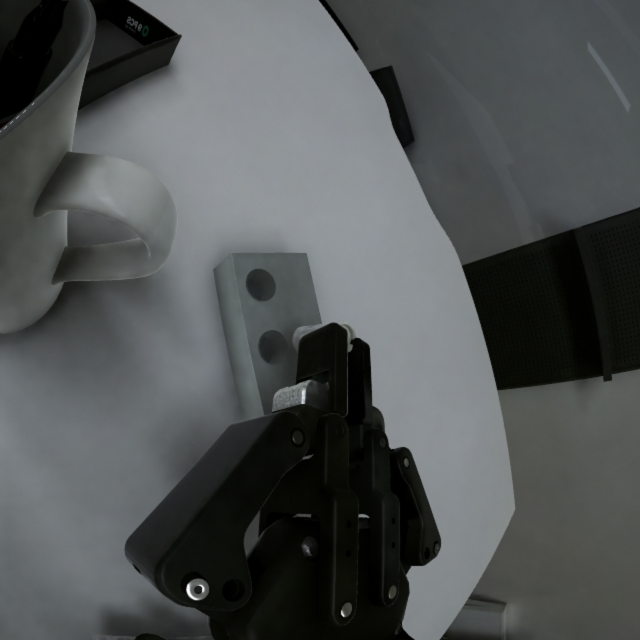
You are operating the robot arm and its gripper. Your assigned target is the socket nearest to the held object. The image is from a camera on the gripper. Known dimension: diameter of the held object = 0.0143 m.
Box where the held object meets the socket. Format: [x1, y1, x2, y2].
[240, 290, 340, 390]
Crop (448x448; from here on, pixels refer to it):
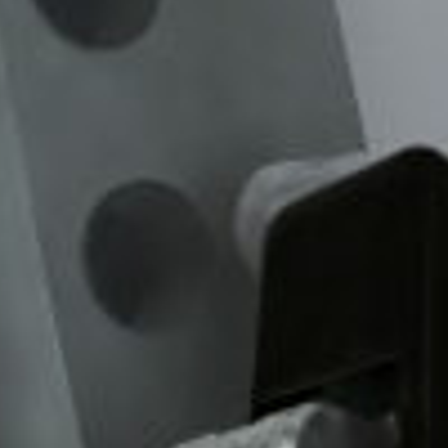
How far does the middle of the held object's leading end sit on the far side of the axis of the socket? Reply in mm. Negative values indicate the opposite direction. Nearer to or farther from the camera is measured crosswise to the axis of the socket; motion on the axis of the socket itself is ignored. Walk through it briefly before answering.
Leading end at (285,229), socket at (151,256)
Gap along the axis ≈ 20.9 mm
Pushed straight in, it lands at (183,254)
Its miss has a component of 31.8 px away from the camera
Scale that way ≈ 7.12 px/mm
Offset = 31.8 / 7.12 = 4.5 mm
Answer: 4.5
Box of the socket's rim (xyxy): [81, 179, 217, 334]
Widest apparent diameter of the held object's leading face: 132 px
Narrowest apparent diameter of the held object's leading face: 101 px
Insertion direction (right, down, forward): [-0.62, 0.20, 0.76]
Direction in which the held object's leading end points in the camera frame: [-0.68, 0.11, 0.73]
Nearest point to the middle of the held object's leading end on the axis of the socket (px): (250,231)
